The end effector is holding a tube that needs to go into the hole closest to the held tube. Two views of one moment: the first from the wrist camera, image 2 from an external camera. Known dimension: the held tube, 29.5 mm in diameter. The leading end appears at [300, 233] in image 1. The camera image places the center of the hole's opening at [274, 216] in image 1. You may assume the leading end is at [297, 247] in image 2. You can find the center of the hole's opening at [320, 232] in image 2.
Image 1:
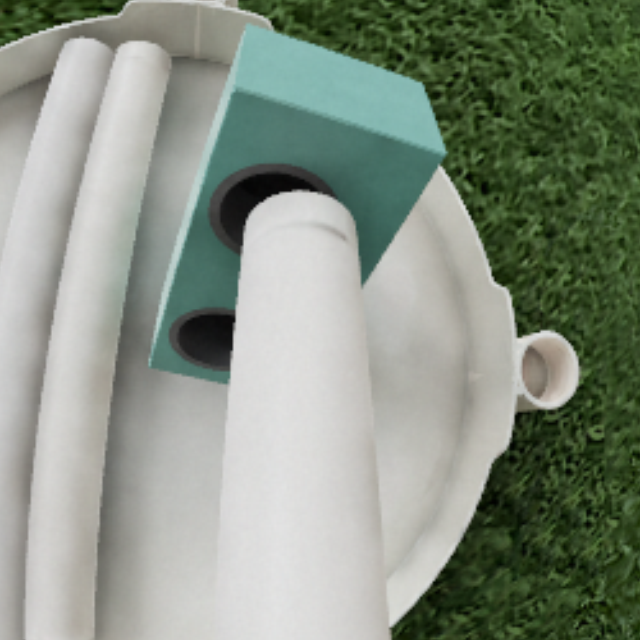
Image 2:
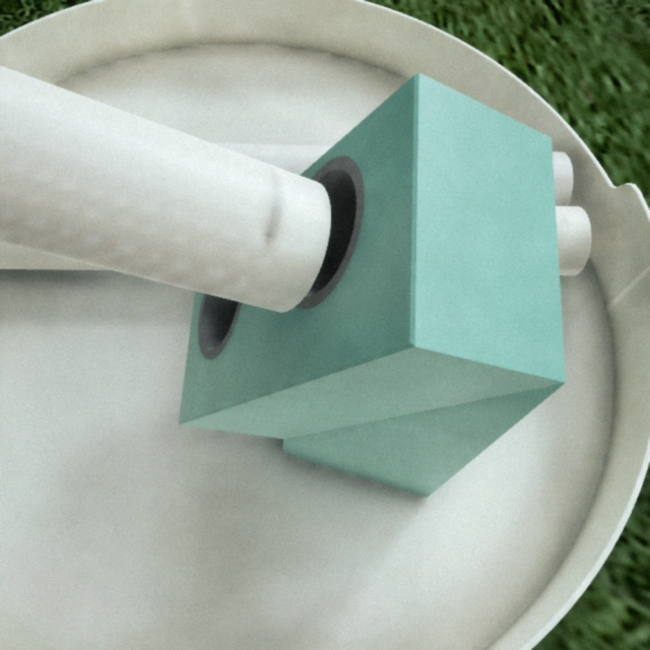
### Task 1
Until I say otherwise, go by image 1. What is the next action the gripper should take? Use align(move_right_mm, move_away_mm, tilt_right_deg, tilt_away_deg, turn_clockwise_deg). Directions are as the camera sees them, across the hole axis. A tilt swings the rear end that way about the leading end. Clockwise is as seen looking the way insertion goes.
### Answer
align(-7.1, 0.3, 1, 0, 0)
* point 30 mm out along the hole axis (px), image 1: [271, 299]
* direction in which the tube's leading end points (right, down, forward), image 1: [-0.03, -0.67, 0.74]
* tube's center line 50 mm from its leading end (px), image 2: [59, 174]
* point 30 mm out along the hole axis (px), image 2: [197, 193]
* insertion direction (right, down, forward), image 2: [0.85, 0.21, 0.48]
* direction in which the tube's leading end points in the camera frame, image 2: [0.86, 0.21, 0.47]
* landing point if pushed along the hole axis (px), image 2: [324, 255]
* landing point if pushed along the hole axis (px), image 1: [300, 216]
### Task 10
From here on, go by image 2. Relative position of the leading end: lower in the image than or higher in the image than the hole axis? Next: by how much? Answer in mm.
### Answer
lower, 5 mm
